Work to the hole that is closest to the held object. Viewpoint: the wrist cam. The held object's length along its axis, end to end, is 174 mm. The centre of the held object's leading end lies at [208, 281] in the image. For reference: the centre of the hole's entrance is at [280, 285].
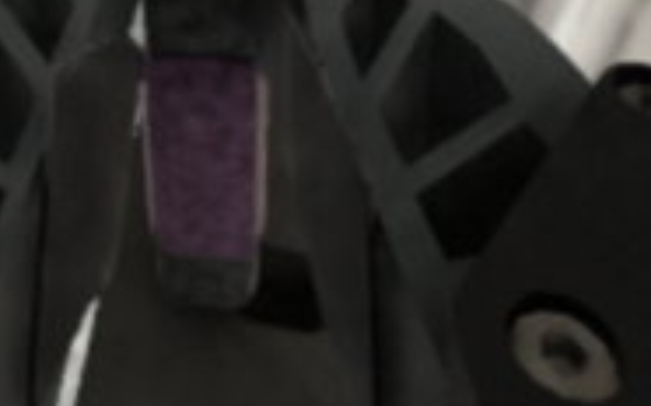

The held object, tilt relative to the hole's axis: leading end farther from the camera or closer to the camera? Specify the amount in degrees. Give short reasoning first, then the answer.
Leading end at [208, 281]
50 mm back along its center line: [205, 82]
If it were straight, that would be at [254, 82]
The difference has a component of 13.9 px closer to the camera
At about 4.86 px/mm, that's 13.9 / 4.86 = 2.9 mm
Its tail end leans asin(2.9 / 50) = 3° that way, so its leading end points farther from the camera
=> 3° farther
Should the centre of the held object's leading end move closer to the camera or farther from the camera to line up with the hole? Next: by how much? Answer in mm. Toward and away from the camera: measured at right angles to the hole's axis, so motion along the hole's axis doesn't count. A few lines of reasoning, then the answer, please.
Leading end at [208, 281], hole at [280, 285]
Gap along the axis ≈ 3.3 mm
Pushed straight in, it lands at [206, 292]
Its miss has a component of 34.9 px closer to the camera
Scale that way ≈ 5.32 px/mm
Offset = 34.9 / 5.32 = 6.6 mm
=> 6.6 mm farther
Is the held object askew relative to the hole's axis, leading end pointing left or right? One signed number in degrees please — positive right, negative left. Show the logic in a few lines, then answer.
Leading end at [208, 281]
50 mm back along its center line: [205, 82]
If it were straight, that would be at [254, 82]
The difference has a component of 46.6 px left
At about 6.25 px/mm, that's 46.6 / 6.25 = 7.5 mm
Its tail end leans asin(7.5 / 50) = 9° that way, so its leading end points right
=> 9
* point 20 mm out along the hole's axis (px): [300, 215]
